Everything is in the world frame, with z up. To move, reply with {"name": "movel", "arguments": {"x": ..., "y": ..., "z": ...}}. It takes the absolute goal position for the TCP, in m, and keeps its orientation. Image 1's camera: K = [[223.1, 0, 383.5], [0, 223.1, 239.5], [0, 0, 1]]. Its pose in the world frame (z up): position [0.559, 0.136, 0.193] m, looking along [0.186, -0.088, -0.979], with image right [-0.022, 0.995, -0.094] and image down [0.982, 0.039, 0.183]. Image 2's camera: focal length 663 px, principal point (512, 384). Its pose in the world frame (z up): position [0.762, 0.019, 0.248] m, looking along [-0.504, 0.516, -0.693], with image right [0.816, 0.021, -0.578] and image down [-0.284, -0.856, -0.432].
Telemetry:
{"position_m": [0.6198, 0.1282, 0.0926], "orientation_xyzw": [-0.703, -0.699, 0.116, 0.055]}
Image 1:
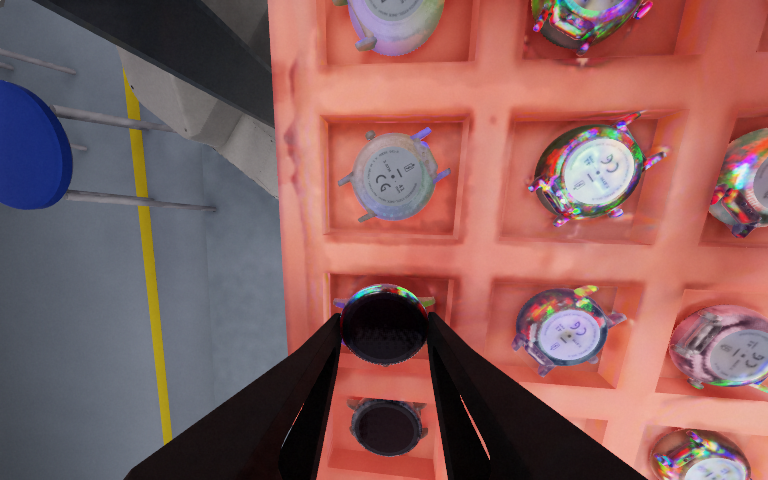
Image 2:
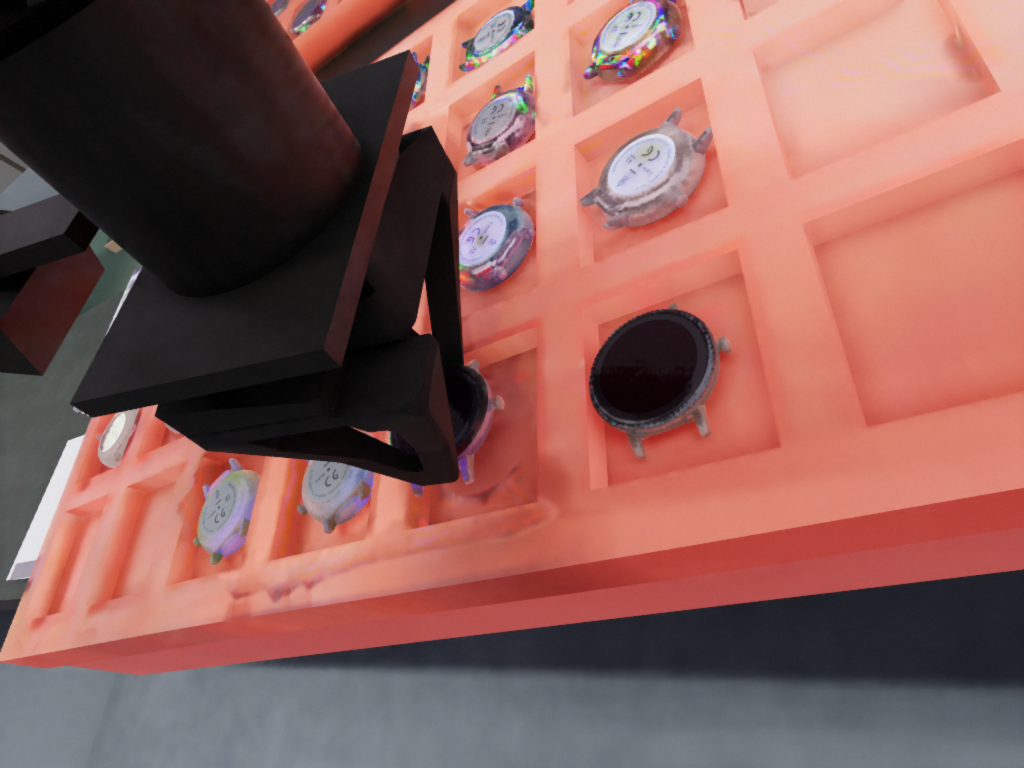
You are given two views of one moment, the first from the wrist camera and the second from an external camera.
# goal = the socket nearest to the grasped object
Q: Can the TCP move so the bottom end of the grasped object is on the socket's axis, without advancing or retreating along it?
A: {"name": "movel", "arguments": {"x": 0.6268, "y": 0.1283, "z": 0.0926}}

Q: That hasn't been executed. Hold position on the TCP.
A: {"name": "movel", "arguments": {"x": 0.6198, "y": 0.1282, "z": 0.0926}}
